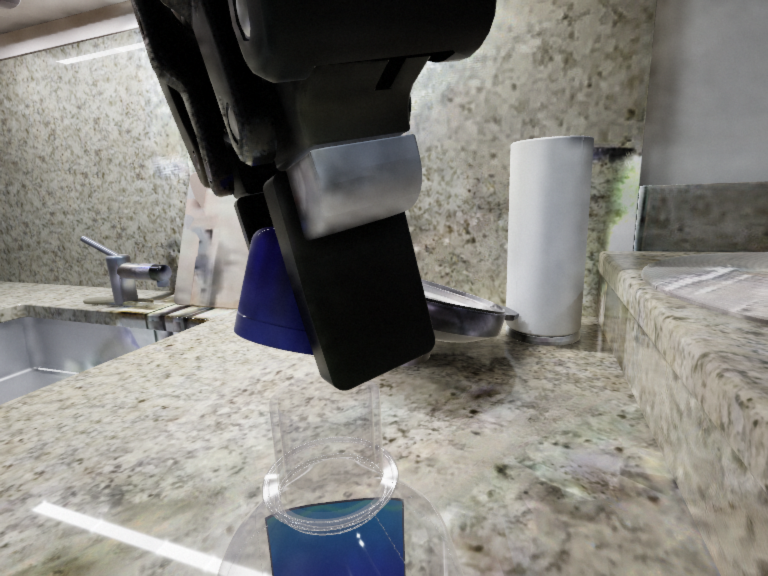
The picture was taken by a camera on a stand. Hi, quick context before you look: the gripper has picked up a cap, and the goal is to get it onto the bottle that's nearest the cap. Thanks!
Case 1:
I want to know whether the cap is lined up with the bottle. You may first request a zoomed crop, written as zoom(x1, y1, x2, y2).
zoom(180, 240, 440, 500)
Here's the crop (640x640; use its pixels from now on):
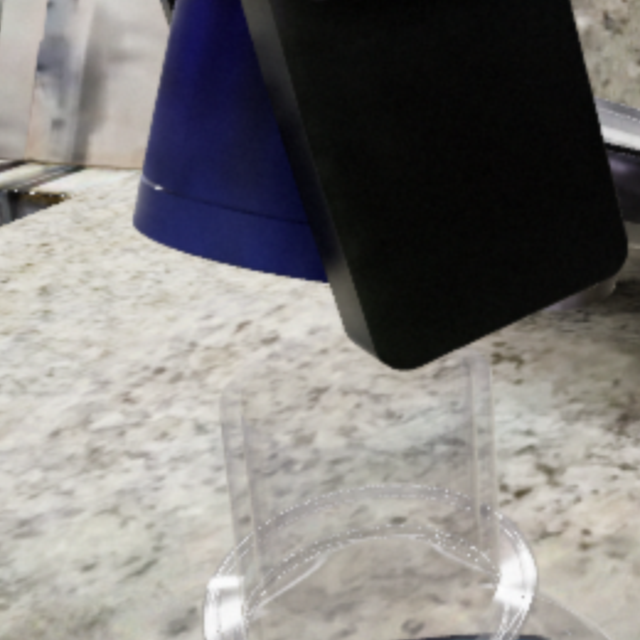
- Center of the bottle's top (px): [358, 385]
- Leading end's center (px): [319, 249]
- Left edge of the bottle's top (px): [217, 402]
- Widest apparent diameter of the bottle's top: 275 px
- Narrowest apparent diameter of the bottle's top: 128 px
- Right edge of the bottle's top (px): [492, 368]
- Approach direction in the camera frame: [0.04, 0.97, 0.22]
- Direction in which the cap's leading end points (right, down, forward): [-0.18, 0.98, 0.00]
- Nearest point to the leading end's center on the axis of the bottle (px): [346, 235]
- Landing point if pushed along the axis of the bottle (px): [332, 403]
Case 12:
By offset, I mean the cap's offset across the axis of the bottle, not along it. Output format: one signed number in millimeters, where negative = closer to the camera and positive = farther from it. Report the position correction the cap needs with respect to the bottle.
3
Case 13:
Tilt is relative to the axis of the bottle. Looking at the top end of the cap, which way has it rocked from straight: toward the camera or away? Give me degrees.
Away from the camera, 10°
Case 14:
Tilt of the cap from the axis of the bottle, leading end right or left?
Left
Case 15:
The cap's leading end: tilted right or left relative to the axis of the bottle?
Left
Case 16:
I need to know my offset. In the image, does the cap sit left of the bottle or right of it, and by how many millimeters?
Left of it, 2 mm
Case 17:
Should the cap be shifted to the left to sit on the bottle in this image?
No
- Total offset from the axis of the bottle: 4 mm
